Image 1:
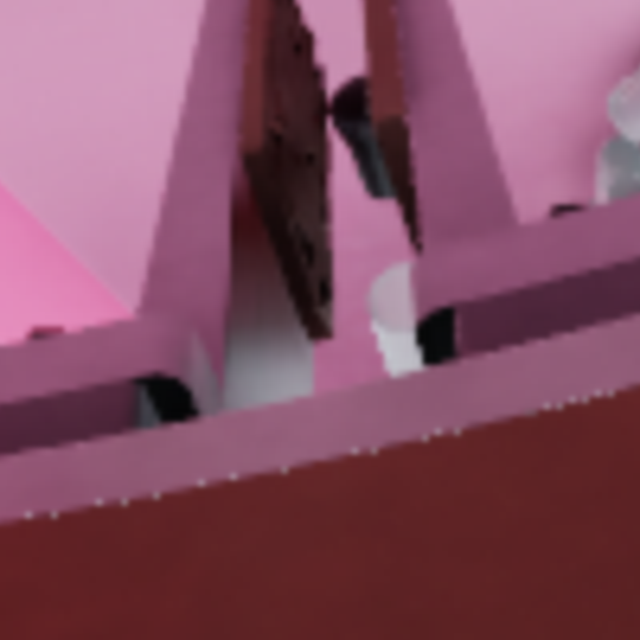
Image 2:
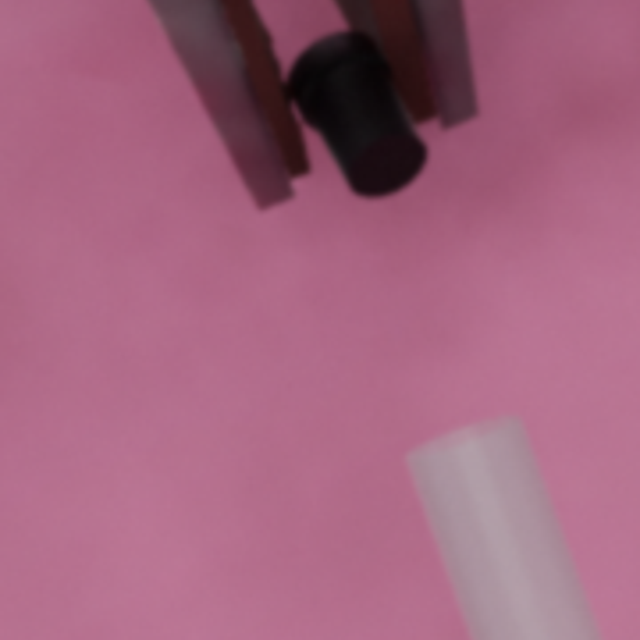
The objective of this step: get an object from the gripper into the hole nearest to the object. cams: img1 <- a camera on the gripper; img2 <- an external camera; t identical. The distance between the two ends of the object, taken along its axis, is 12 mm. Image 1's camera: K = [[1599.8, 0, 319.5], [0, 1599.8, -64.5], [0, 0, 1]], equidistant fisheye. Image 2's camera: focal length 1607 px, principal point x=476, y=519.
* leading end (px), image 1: x=395, y=179
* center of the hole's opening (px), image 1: x=407, y=299
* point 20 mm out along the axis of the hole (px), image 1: x=385, y=219
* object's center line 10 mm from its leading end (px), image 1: x=369, y=106
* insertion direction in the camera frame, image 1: [0.17, 0.63, 0.76]
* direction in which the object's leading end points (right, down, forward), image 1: [0.30, 0.84, 0.46]
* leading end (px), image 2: x=387, y=166
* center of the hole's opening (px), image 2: x=463, y=436
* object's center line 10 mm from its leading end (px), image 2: x=340, y=81
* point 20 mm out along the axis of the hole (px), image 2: x=376, y=199
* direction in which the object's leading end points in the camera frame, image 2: [0.42, 0.80, -0.43]
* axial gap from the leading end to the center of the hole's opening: 23.1 mm
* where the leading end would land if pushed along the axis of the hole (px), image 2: x=485, y=433
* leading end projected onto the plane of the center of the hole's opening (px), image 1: x=419, y=274
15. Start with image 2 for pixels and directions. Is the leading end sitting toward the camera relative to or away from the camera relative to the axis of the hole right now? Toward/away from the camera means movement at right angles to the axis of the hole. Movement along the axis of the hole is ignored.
away
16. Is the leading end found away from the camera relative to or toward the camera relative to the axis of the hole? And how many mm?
away, 3.0 mm
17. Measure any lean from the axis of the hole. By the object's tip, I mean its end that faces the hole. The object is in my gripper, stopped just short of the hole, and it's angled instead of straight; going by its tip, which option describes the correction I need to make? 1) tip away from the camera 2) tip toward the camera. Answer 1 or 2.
1
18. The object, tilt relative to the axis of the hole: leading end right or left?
right
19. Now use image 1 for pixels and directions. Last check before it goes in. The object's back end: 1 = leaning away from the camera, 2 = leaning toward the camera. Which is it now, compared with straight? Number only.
1
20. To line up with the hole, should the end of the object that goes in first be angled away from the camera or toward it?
away
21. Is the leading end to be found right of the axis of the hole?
yes
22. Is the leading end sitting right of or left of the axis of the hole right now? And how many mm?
right, 2.2 mm
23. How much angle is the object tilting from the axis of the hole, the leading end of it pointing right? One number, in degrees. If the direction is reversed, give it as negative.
3.9
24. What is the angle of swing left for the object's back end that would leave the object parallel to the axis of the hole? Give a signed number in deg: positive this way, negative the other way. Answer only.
-3.9
